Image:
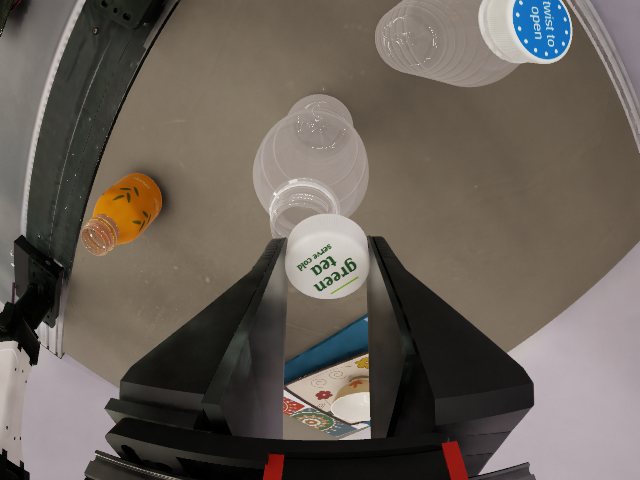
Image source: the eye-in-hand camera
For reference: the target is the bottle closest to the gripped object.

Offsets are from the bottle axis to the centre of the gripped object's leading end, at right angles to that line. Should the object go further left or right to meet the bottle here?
left
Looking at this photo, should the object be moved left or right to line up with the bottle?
It should be moved left.
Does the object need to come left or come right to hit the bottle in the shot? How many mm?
Left, 11 mm
